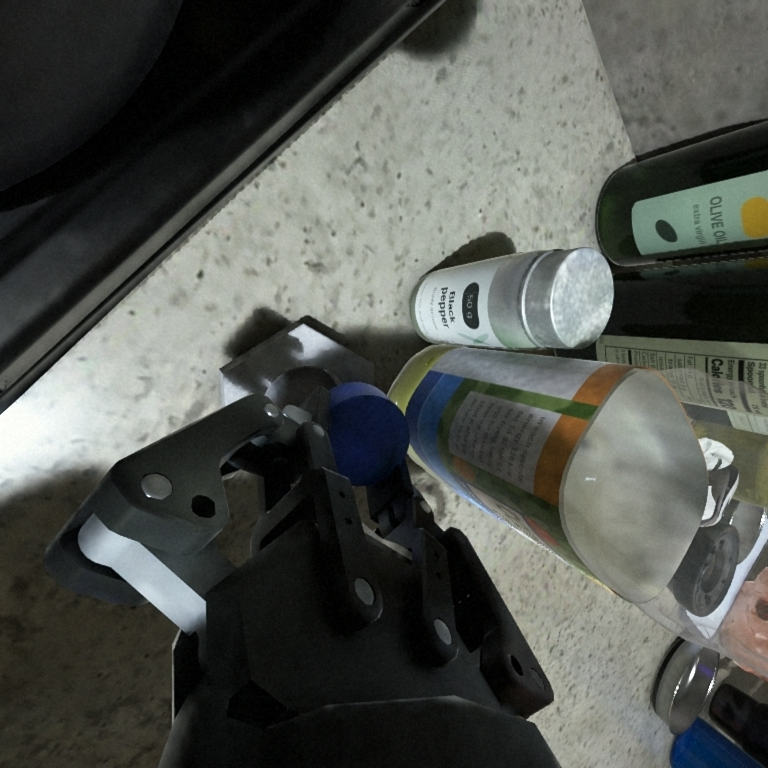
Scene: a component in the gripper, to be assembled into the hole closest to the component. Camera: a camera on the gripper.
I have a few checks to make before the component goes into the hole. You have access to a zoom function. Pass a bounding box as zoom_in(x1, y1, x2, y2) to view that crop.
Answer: zoom_in(200, 300, 450, 550)
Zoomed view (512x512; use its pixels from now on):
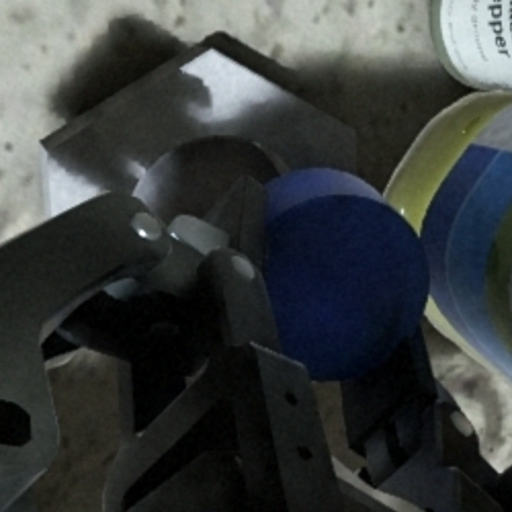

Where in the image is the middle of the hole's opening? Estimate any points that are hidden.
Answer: x=219, y=227

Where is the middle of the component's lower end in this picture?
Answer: x=313, y=251

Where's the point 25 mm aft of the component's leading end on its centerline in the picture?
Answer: x=336, y=291

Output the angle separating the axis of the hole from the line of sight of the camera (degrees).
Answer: 22°

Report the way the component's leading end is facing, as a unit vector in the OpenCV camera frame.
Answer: [-0.27, -0.24, 0.93]

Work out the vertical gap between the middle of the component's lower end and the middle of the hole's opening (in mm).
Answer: 18.5 mm

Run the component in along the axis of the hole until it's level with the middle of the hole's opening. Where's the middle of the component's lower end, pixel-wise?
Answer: x=284, y=233

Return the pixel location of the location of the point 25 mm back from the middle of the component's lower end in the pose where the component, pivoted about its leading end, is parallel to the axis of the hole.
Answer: x=360, y=281

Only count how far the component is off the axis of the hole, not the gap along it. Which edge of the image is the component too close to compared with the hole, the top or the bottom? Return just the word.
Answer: bottom

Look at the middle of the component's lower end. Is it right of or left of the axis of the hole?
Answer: right

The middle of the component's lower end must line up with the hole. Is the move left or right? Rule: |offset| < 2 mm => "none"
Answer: left

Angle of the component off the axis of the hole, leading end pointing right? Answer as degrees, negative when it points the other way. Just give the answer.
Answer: +13

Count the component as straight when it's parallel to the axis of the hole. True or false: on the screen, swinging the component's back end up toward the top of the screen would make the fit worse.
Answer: False

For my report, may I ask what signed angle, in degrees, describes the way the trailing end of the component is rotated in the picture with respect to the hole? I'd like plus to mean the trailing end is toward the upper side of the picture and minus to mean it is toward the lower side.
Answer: -3°
